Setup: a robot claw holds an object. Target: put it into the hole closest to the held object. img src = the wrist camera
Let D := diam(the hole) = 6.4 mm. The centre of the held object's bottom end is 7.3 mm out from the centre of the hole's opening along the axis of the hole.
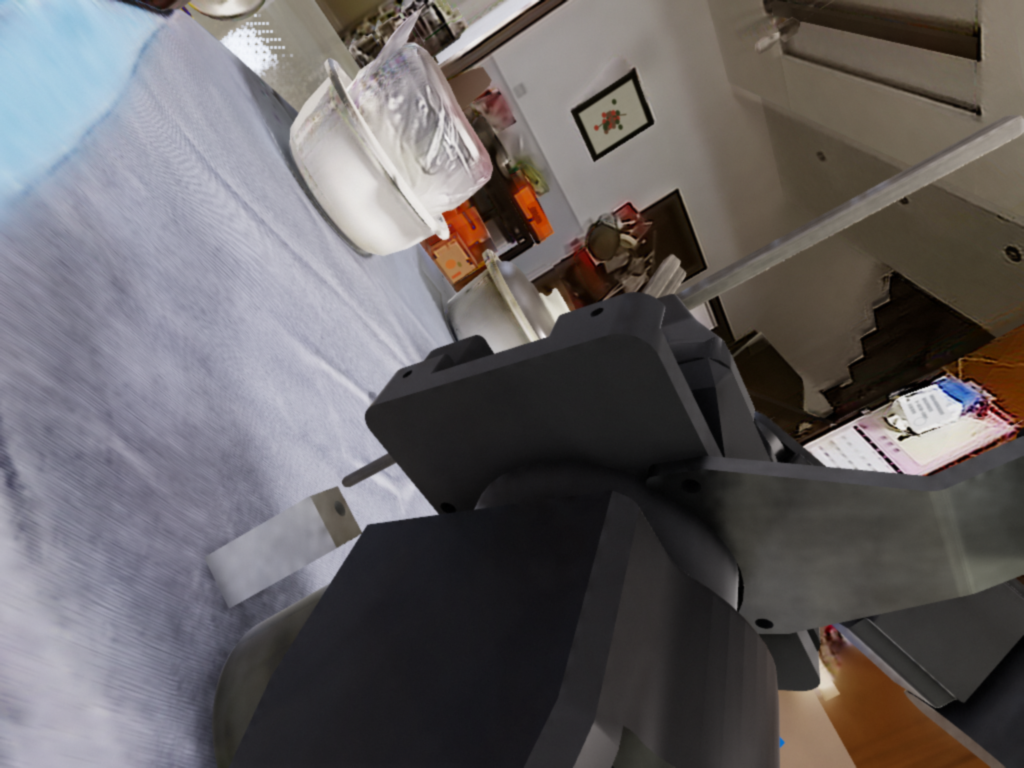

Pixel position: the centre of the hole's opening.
(339, 508)
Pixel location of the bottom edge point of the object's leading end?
(347, 488)
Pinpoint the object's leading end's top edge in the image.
(341, 478)
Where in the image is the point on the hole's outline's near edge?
(336, 510)
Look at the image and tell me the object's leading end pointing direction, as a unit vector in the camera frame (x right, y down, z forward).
[-0.87, 0.47, 0.18]
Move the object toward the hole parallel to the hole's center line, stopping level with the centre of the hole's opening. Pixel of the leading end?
(328, 492)
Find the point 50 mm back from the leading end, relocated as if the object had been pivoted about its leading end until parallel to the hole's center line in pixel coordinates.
(455, 419)
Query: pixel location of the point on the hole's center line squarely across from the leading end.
(355, 499)
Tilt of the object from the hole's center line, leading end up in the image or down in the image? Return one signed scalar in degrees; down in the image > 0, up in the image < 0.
-2
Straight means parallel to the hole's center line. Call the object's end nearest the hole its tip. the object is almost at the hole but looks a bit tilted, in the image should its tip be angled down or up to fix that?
its tip should be angled down.
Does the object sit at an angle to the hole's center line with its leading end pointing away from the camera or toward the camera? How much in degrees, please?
Away, 1 deg
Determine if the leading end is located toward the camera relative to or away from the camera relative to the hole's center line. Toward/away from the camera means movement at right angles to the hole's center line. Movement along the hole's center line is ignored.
Toward
